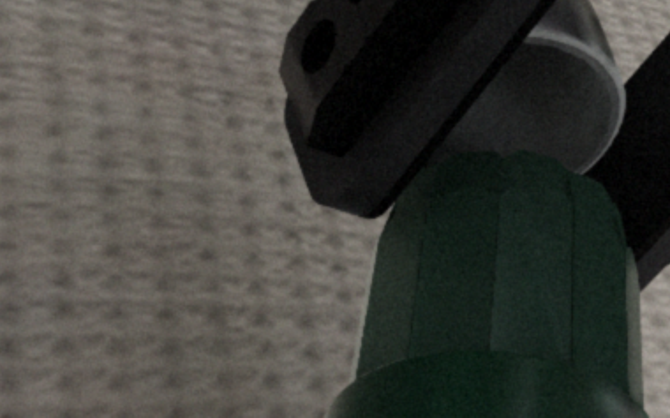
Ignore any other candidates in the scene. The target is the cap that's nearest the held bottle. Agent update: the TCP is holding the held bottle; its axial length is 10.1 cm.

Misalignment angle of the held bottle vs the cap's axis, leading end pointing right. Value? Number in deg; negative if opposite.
14
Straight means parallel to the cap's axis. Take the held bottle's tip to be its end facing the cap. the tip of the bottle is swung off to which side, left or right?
right
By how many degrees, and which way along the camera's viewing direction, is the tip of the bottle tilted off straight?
9° away from the camera
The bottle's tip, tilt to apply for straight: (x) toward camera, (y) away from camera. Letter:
x
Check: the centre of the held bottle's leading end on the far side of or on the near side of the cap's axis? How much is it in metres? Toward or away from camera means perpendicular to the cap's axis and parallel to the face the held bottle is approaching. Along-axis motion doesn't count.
far side, 0.0033 m
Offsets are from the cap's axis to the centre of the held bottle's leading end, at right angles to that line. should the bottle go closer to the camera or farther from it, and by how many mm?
closer to the camera, 3.3 mm
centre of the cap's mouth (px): (485, 133)
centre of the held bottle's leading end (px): (506, 227)
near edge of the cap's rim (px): (463, 48)
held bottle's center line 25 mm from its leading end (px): (494, 398)
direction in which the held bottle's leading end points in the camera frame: [0.07, -0.67, 0.74]
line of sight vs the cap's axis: 52°
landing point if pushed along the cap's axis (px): (485, 148)
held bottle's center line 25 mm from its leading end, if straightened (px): (552, 406)
